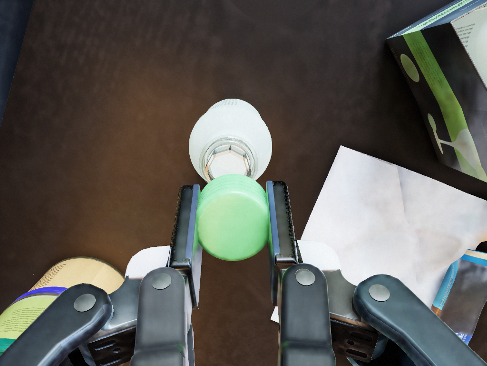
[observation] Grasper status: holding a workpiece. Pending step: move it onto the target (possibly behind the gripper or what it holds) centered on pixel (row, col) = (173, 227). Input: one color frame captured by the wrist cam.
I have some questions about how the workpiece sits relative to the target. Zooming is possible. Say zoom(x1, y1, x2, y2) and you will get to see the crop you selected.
zoom(130, 120, 300, 290)
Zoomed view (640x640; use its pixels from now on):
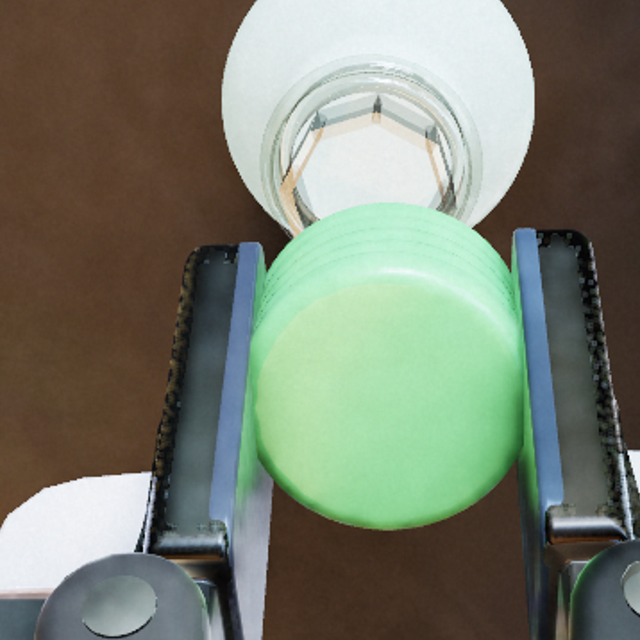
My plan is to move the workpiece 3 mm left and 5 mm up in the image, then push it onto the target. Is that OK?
Not yet. Swing the workpiece's tail end 6° up in the image, pivoting on its leading end. Then make that move, and push it straight on.
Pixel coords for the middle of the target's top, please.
(367, 200)
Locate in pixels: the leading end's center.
(389, 325)
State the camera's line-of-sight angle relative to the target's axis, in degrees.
13°
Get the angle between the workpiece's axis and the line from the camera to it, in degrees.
22°
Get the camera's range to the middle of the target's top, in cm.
18.6 cm
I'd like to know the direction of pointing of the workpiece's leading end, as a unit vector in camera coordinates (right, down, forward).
[-0.01, -0.33, 0.94]
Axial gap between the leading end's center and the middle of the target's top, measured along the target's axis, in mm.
Can't tell exactly when looking along the axis: probably 19 to 38 mm. A look from the side would settle it.
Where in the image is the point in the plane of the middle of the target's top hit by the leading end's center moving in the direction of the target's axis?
(392, 239)
